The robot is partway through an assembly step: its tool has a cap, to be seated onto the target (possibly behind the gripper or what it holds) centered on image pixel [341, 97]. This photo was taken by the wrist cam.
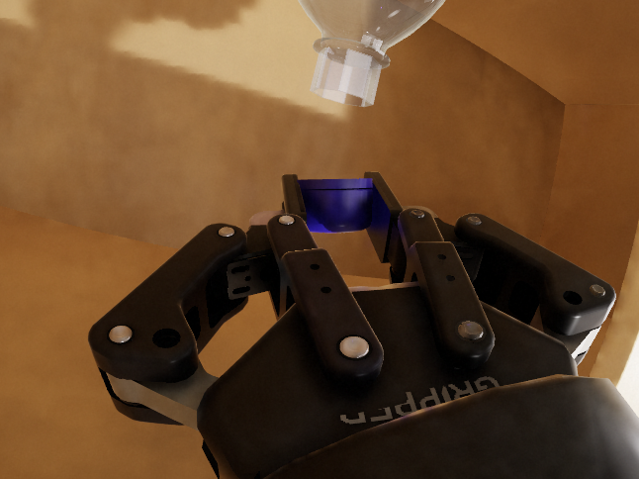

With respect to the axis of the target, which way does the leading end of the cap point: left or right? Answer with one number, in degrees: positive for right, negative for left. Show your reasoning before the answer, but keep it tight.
Leading end at [333, 179]
20 mm back along its center line: [334, 229]
If it were straight, that would be at [320, 227]
The difference has a component of 13.1 px right
At about 2.49 px/mm, that's 13.1 / 2.49 = 5.3 mm
Its rear end leans asin(5.3 / 20) = 15° that way, so its leading end points left
=> -15

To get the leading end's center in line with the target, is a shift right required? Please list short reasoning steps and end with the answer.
Leading end at [333, 179], target at [341, 97]
Gap along the axis ≈ 31.5 mm
Pushed straight on, it lands at [352, 103]
Its miss has a component of 12.5 px right
Scale that way ≈ 2.51 px/mm
Offset = 12.5 / 2.51 = 5.0 mm
=> No

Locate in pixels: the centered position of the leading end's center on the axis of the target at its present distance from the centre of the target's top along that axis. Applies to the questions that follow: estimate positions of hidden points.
[321, 176]
